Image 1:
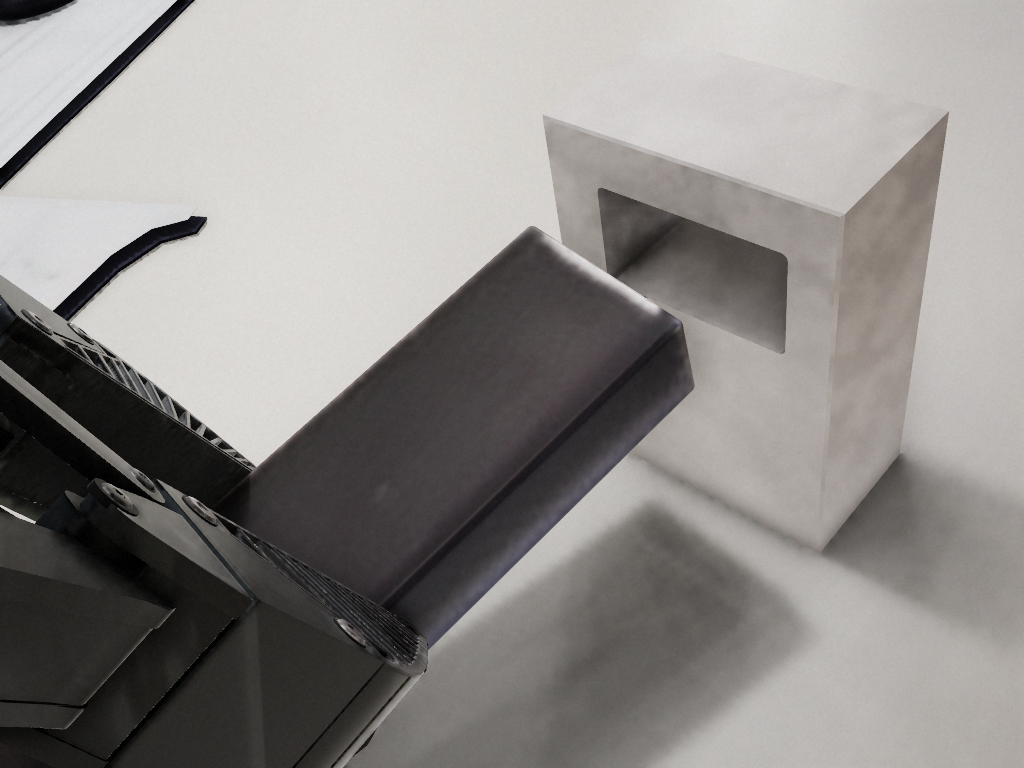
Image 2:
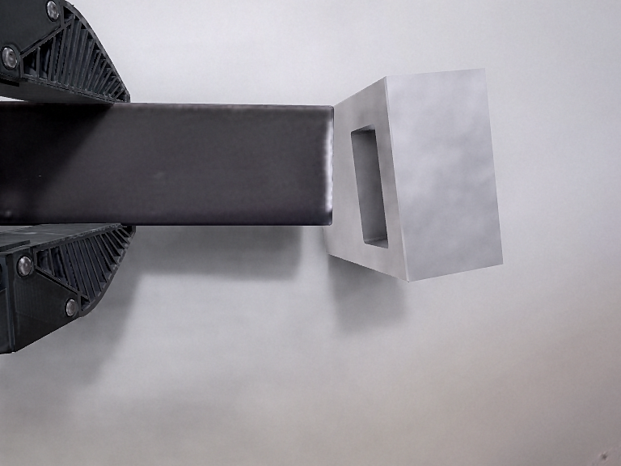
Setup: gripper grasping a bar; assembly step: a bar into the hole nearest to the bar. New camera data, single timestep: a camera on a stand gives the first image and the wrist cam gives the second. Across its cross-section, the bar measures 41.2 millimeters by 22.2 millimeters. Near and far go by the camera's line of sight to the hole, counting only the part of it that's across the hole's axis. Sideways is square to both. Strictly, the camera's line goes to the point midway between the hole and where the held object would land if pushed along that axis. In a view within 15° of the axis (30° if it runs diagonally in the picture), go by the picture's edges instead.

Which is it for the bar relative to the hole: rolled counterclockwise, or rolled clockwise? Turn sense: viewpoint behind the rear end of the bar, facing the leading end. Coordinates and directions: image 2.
clockwise

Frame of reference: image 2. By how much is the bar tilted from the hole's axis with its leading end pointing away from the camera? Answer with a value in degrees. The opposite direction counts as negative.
-11

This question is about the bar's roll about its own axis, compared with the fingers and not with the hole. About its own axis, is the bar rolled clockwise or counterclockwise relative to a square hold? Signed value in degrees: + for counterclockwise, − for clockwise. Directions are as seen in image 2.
-1

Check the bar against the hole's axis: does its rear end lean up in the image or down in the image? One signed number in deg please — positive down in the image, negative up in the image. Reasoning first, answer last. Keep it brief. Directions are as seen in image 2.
Leading end at [330, 165]
50 mm back along its center line: [191, 165]
If it were straight, that would be at [191, 183]
The difference has a component of 19.4 px up in the image
At about 2.89 px/mm, that's 19.4 / 2.89 = 6.7 mm
Its rear end leans asin(6.7 / 50) = 8° that way, so its leading end points down in the image
=> -8

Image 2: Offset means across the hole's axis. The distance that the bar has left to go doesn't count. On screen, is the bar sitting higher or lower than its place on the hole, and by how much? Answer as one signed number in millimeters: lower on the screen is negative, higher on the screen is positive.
+9.6 mm

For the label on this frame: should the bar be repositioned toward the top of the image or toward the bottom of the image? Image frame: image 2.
Bottom

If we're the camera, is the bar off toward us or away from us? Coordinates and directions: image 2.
away from us

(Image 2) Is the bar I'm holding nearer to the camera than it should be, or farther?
It's farther than it should be.
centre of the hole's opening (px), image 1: [689, 269]
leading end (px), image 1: [613, 303]
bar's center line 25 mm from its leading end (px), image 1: [523, 387]
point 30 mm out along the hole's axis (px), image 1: [591, 358]
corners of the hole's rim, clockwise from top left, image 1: [596, 185], [788, 255], [785, 356], [608, 280]
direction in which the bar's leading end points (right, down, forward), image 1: [0.71, -0.66, 0.23]
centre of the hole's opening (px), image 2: [368, 187]
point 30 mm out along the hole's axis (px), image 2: [288, 198]
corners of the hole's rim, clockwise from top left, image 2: [350, 131], [374, 123], [388, 249], [363, 243]
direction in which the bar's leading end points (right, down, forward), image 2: [1.00, 0.00, 0.06]
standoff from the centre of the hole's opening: 12.1 mm
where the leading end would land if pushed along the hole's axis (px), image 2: [361, 162]
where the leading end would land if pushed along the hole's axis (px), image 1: [650, 270]
